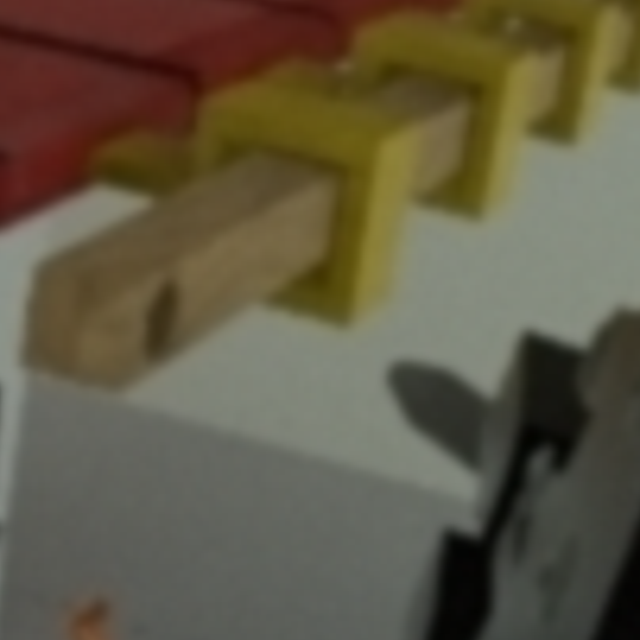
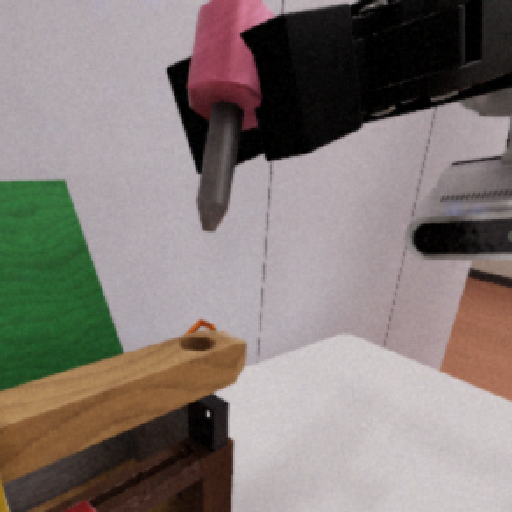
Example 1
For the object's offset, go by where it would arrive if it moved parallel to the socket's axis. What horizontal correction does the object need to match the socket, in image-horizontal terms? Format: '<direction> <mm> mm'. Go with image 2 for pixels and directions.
left 2.0 mm
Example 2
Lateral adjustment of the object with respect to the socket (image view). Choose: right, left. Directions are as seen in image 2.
Left
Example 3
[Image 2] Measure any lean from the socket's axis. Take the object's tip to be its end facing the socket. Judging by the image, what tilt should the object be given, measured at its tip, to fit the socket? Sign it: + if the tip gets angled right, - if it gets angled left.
9.8°
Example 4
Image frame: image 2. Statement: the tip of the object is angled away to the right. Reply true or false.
false
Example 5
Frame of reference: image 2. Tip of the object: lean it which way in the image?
Right
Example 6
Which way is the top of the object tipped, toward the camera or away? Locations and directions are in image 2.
away
